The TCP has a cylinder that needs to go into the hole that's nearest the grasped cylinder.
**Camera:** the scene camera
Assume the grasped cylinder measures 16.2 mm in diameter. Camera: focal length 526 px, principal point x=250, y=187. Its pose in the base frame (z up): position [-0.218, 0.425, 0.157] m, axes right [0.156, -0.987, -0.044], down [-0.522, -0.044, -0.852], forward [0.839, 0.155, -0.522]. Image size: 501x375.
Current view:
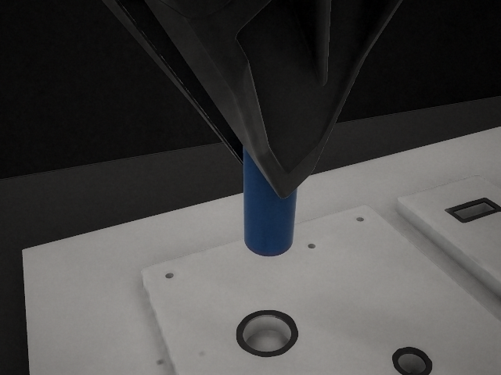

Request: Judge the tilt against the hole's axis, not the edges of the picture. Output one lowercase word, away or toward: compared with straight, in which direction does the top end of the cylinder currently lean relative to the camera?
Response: toward
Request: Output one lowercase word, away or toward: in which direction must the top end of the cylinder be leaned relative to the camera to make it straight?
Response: away
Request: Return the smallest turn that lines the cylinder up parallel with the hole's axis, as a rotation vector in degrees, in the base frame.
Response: [-4, 10, 0]
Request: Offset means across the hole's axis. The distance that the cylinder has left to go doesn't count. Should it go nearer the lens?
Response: Yes
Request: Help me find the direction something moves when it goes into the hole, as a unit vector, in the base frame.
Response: [0.00, 0.00, -1.00]
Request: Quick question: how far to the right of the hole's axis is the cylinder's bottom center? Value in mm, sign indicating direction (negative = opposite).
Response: 1.7
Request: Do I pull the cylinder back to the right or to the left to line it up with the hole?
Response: left
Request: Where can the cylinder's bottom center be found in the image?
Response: x=268, y=238
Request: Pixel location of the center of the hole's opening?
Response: x=266, y=332
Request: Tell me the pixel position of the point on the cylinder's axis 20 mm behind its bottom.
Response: x=270, y=194
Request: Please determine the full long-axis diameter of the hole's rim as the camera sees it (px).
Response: 49 px
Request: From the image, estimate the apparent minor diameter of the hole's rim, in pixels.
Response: 37 px
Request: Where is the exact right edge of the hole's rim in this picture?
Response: x=291, y=331
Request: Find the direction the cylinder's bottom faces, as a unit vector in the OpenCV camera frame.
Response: [0.00, 0.74, 0.67]
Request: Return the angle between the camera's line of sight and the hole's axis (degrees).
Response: 43°
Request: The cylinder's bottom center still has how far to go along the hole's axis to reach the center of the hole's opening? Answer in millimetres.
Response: 35.9 mm
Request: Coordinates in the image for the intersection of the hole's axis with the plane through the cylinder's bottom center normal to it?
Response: x=263, y=252
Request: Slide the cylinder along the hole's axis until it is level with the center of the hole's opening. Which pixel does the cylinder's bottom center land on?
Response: x=271, y=317
